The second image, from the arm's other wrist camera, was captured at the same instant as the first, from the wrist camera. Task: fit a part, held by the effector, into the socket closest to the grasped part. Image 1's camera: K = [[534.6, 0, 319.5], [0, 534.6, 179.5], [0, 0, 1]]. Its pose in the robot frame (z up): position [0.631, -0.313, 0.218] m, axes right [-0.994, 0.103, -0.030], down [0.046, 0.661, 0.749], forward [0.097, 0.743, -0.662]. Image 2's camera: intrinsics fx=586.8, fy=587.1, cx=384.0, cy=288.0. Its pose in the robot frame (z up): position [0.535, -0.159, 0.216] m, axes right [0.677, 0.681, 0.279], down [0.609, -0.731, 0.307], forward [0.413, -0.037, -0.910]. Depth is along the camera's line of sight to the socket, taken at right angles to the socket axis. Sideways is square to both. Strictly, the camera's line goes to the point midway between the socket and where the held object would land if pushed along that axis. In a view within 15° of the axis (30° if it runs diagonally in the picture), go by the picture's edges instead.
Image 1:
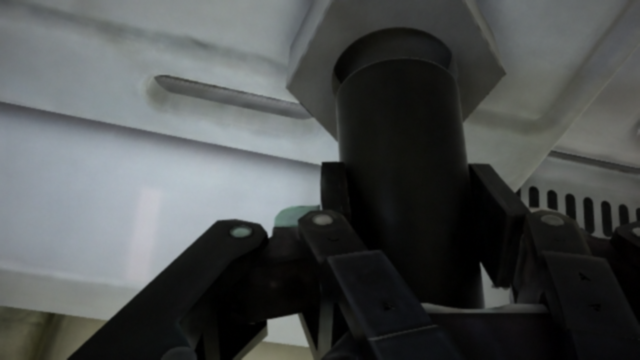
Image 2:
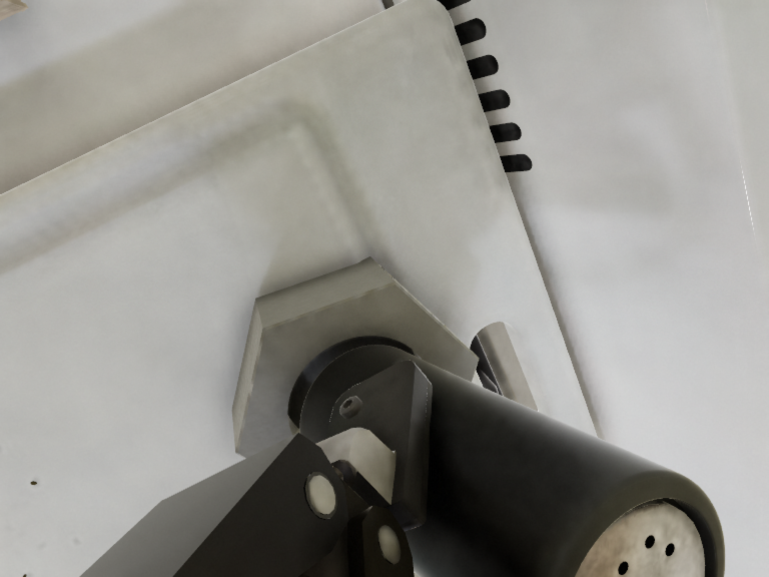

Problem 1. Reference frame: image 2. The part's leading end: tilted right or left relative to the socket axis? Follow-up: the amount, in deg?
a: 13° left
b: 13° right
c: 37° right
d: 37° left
a

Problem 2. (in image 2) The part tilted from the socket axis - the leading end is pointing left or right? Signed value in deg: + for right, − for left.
-13

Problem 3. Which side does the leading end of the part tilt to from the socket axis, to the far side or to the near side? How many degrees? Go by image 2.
Far side, 6°

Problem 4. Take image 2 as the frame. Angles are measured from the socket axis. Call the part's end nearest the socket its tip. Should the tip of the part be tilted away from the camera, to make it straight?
No

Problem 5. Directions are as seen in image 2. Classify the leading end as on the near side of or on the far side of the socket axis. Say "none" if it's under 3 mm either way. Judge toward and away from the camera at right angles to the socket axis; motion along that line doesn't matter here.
none
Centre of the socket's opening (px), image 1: (393, 82)
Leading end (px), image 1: (396, 94)
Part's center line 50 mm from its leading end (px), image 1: (407, 231)
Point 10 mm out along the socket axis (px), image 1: (395, 100)
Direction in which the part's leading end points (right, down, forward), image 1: [-0.01, -0.89, 0.46]
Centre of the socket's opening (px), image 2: (362, 404)
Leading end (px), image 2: (367, 415)
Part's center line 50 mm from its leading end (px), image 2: (466, 487)
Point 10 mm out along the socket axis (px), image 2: (371, 422)
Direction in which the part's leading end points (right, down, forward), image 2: [-0.43, -0.11, 0.89]
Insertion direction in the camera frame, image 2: [-0.28, -0.31, 0.91]
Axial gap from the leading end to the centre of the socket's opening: 6.5 mm
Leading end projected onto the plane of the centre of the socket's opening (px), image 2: (362, 403)
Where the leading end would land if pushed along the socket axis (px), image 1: (394, 82)
